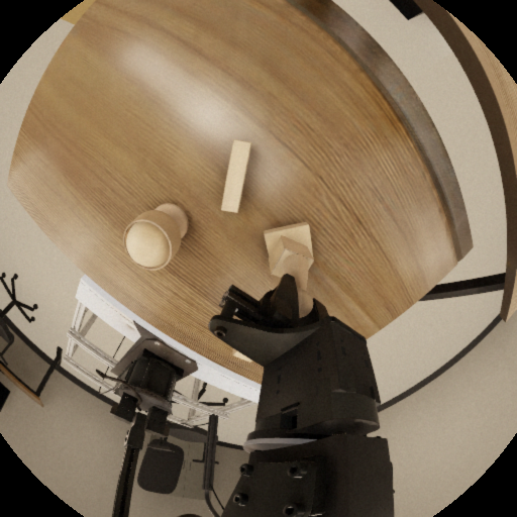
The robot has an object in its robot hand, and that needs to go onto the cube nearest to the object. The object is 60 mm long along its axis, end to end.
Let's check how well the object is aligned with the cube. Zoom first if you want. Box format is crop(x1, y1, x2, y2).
crop(230, 220, 340, 330)
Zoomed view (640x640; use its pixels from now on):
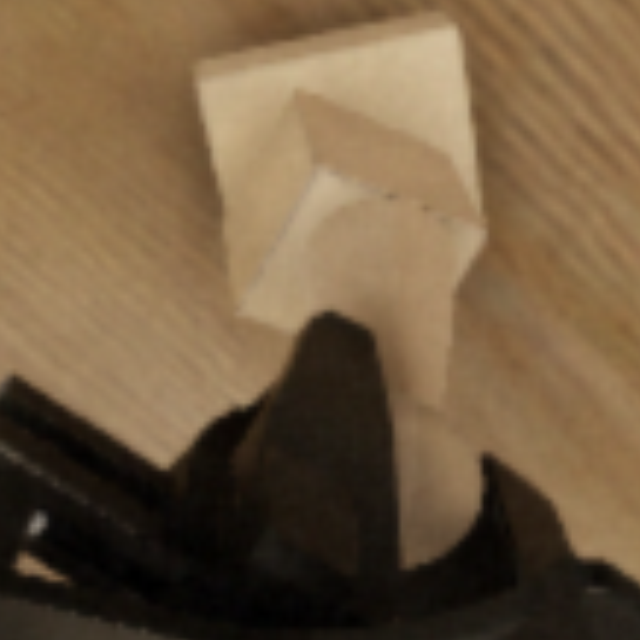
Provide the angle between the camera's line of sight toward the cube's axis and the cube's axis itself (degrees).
33°
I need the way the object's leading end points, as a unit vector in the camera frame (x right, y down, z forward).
[0.09, -0.50, 0.86]
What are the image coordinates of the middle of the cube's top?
(362, 275)
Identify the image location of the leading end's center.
(378, 265)
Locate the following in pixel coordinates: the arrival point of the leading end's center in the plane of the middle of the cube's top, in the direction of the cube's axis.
(376, 260)
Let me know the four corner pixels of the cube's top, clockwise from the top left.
(318, 162), (492, 235), (400, 377), (232, 315)
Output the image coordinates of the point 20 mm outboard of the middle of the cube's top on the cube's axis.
(383, 349)
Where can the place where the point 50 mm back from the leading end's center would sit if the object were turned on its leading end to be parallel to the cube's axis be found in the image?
(443, 478)
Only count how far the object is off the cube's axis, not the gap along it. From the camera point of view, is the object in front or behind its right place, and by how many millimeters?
In front, 2.0 mm
